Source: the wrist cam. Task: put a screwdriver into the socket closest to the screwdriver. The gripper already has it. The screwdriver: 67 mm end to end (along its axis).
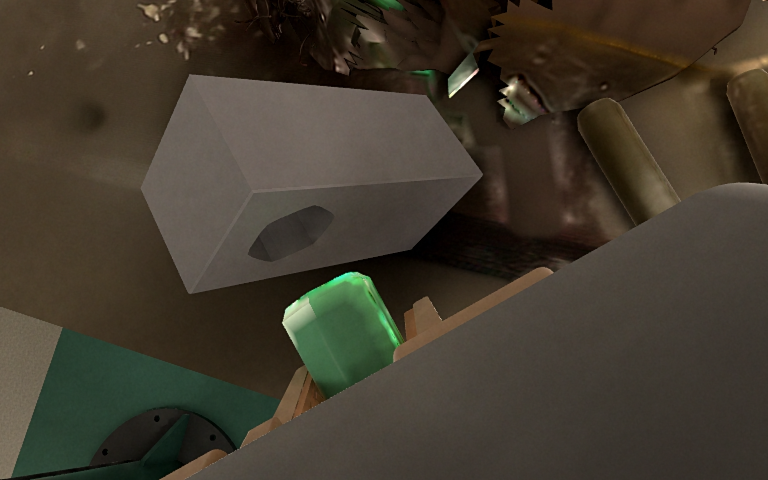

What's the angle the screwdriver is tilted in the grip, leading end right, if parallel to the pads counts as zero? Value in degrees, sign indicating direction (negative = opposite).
0

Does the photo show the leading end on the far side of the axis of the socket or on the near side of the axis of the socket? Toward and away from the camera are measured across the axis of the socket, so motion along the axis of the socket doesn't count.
near side

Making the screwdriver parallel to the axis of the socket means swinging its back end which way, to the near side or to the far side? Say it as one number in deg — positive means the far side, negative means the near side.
-11

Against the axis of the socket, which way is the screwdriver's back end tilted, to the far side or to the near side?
far side

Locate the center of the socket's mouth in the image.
(292, 234)

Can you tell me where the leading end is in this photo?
(320, 287)

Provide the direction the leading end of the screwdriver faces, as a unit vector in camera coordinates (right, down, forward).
[-0.48, -0.86, 0.15]

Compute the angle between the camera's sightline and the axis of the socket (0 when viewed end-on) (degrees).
65 degrees

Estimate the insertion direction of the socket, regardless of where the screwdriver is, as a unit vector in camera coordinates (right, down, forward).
[-0.49, -0.80, 0.34]

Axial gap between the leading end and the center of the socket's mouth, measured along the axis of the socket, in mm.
18.4 mm

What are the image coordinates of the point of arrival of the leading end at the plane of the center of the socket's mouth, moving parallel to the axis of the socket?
(288, 229)
